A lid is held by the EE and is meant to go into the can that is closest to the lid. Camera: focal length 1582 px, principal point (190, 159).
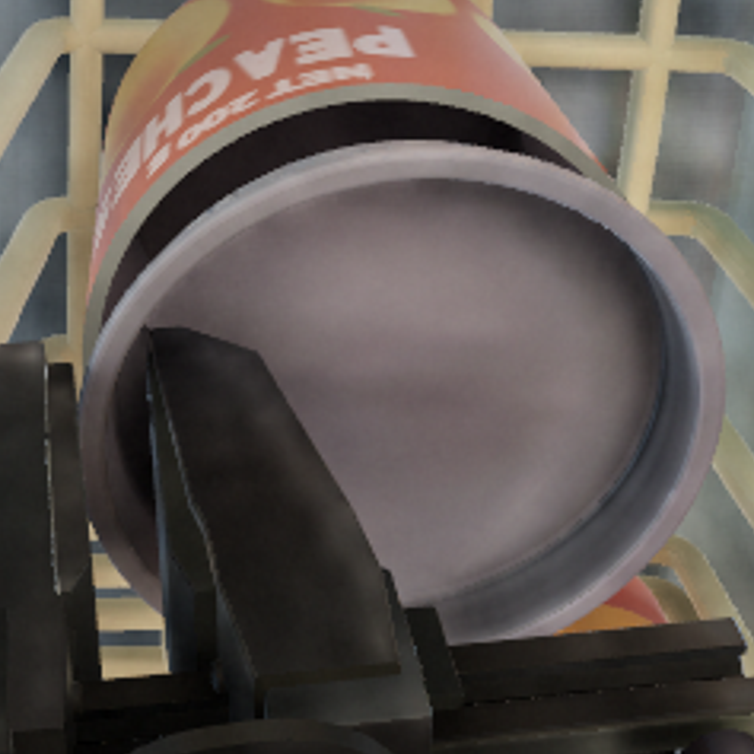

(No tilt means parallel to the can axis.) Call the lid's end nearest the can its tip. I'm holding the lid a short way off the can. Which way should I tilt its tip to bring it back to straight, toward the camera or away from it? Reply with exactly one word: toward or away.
away
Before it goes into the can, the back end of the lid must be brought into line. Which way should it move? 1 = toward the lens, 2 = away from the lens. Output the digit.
1
